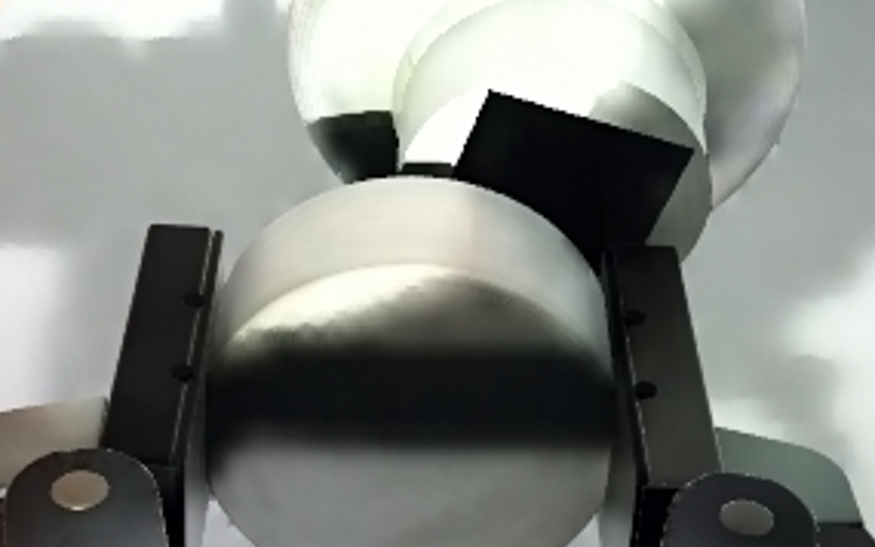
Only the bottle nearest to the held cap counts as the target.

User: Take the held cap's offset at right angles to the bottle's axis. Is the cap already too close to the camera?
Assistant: No
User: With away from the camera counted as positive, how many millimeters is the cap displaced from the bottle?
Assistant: 12.8 mm
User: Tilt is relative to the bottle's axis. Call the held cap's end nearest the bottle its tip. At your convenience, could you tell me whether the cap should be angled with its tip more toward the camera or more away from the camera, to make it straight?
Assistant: Toward
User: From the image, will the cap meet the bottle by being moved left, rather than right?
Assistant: No
